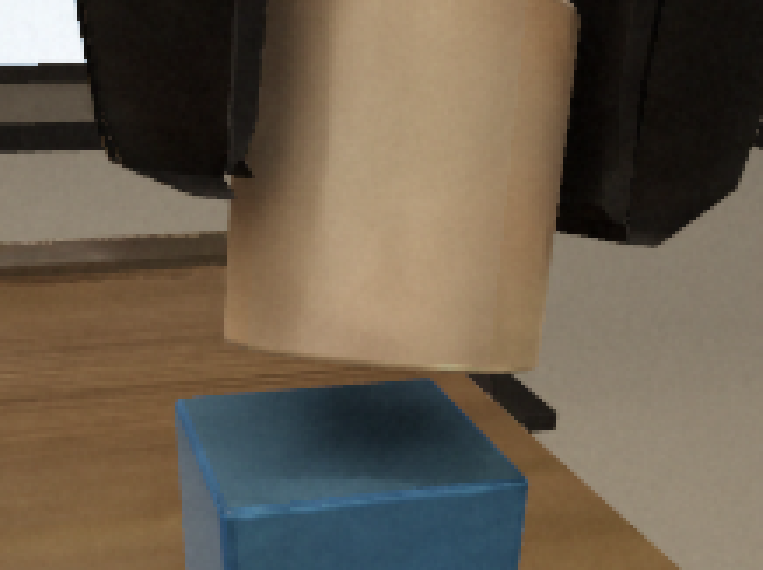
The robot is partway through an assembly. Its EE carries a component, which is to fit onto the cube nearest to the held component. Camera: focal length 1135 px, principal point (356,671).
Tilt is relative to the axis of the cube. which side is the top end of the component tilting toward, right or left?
right
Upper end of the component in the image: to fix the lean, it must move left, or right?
left
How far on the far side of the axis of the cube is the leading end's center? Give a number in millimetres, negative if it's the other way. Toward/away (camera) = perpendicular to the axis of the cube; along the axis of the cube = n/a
1
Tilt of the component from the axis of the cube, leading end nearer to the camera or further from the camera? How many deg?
nearer, 14°
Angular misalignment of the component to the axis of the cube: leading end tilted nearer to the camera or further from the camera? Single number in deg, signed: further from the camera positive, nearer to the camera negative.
-14
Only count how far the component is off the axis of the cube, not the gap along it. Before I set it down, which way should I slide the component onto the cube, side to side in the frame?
Left
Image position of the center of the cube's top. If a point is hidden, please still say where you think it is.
(340,435)
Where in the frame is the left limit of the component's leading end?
(225,342)
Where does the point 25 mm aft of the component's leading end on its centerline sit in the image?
(406,57)
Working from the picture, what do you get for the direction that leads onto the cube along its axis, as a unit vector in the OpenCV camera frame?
[-0.02, 0.83, 0.56]
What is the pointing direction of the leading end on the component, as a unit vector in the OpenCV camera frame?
[-0.08, 0.94, 0.34]
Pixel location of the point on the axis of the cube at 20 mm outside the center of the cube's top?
(344,218)
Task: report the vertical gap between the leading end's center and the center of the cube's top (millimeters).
8 mm
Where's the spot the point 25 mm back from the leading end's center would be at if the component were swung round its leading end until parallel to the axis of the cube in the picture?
(392,54)
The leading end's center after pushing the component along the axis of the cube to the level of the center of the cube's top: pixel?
(378,432)
